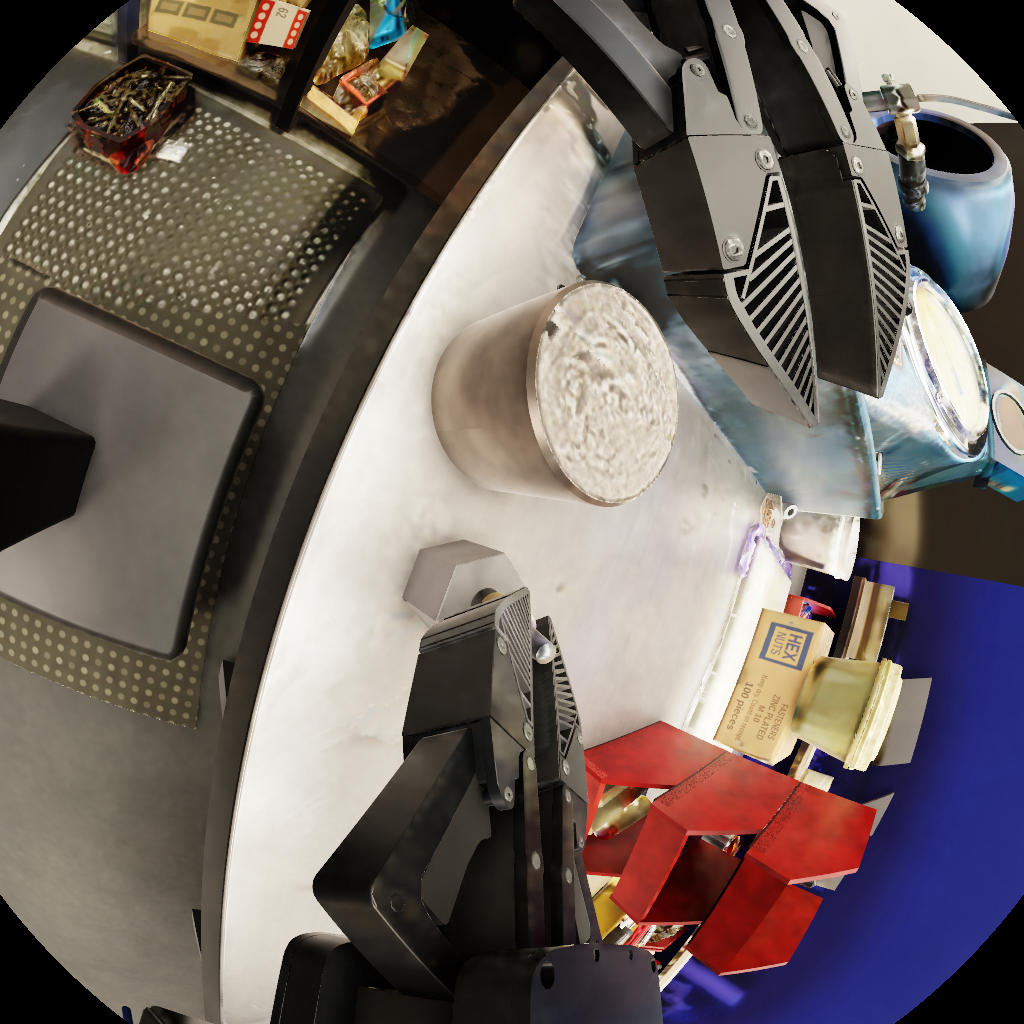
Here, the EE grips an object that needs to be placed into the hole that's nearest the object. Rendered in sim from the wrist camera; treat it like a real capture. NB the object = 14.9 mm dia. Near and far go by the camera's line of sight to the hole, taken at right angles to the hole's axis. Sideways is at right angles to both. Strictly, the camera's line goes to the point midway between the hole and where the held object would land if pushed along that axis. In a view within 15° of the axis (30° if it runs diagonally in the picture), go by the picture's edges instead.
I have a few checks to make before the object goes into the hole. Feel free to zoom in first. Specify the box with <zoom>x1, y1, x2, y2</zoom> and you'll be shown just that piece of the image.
<zoom>430, 500, 630, 700</zoom>
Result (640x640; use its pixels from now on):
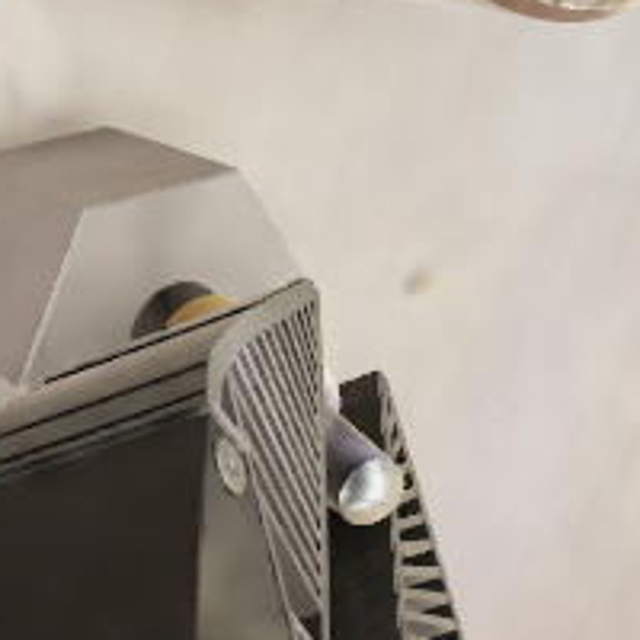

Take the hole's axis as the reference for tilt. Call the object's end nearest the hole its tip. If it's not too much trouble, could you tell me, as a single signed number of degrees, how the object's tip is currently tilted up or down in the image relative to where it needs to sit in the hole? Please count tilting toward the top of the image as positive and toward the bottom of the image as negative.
+8°

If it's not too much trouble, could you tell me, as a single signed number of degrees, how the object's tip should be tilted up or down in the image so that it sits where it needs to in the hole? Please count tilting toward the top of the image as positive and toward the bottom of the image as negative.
-8°

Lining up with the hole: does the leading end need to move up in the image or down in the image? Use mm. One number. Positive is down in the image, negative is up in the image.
0.5

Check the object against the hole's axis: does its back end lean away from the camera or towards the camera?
Towards
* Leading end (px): (207, 348)
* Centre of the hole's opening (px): (178, 337)
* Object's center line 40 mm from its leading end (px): (363, 485)
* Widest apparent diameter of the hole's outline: 117 px
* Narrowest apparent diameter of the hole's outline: 91 px
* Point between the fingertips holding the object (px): (255, 373)
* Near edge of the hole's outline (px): (136, 316)
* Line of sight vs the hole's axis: 39°
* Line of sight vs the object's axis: 34°
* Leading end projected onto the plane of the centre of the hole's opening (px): (181, 335)
